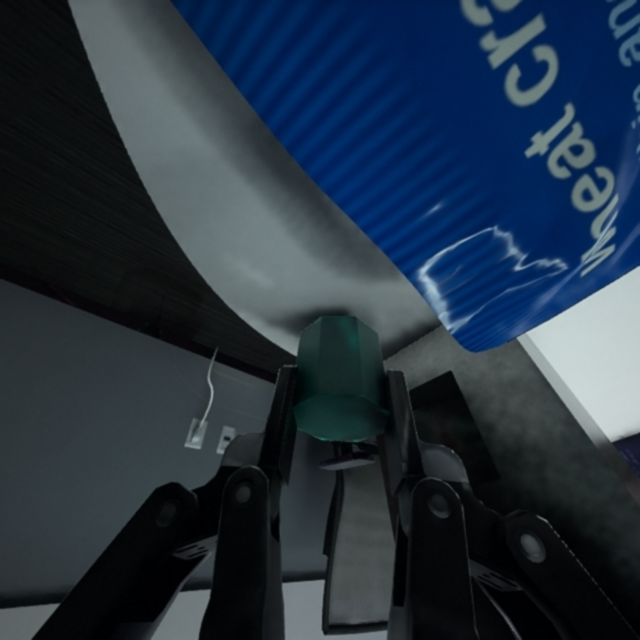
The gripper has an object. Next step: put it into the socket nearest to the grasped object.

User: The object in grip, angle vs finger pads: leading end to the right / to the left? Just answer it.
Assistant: Right

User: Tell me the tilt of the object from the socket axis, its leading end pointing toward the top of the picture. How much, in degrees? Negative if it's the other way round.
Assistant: -7.3

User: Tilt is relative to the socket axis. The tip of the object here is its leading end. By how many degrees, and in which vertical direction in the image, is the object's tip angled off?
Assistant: 7.3° down

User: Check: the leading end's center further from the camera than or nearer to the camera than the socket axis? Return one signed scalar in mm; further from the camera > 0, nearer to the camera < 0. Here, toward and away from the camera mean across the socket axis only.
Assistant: 18.5

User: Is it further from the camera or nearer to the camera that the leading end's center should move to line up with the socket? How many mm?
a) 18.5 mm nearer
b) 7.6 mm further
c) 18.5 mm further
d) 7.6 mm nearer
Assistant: a
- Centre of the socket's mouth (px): (429, 431)
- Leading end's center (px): (366, 394)
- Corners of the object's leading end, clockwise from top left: (350, 368), (377, 352), (389, 431), (354, 444)
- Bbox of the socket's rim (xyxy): [384, 369, 501, 498]
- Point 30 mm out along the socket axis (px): (383, 416)
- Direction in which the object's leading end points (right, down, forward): [0.74, 0.52, 0.43]
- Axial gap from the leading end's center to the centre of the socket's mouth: 24.2 mm
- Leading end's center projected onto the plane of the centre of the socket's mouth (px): (400, 407)
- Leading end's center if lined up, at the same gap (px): (393, 419)
